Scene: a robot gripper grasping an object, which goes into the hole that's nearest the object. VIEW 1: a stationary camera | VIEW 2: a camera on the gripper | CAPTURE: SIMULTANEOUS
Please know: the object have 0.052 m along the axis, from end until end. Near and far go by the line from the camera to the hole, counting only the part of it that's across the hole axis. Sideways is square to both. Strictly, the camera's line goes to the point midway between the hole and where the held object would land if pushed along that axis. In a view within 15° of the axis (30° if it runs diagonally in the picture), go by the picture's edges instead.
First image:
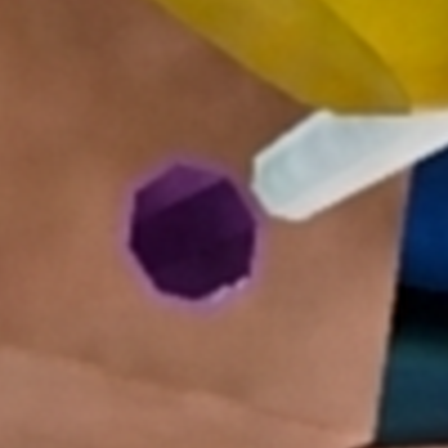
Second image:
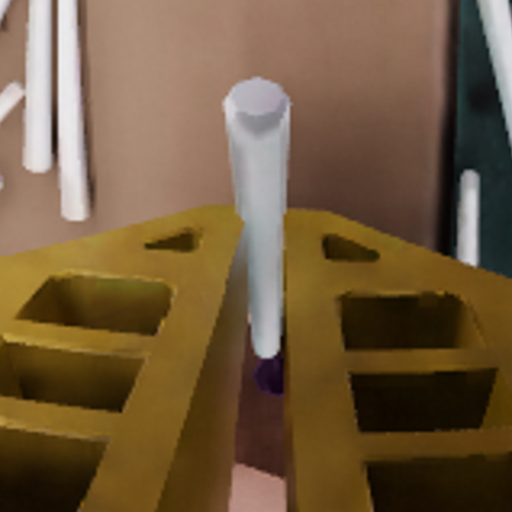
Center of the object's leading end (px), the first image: (284,184)
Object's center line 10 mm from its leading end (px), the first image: (357,138)
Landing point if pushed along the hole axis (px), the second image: (274,377)
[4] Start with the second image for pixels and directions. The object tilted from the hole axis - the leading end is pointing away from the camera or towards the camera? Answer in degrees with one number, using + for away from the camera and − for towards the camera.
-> +2
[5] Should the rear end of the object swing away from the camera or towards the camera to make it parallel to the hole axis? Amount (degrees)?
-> Away, 2°
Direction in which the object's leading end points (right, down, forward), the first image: [-0.30, 0.15, 0.94]
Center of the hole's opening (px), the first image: (192,234)
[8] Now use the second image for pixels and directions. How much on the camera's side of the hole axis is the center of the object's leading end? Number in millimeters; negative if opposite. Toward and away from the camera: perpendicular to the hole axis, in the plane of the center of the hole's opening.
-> +0.2
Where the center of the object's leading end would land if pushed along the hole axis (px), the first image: (199,225)
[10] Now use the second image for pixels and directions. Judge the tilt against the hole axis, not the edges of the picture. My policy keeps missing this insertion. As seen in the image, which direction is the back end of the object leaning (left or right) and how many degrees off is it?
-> Right, 5 degrees
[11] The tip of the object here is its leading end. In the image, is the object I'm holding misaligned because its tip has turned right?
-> No
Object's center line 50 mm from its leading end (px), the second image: (257,108)
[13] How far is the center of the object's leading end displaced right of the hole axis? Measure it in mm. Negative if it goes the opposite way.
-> -0.5
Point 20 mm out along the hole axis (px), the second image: (260,310)
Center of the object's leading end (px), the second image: (266,349)
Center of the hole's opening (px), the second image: (277,375)
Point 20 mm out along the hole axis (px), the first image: (378,142)
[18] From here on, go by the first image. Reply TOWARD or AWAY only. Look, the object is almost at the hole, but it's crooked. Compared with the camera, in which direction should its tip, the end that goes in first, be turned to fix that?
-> TOWARD
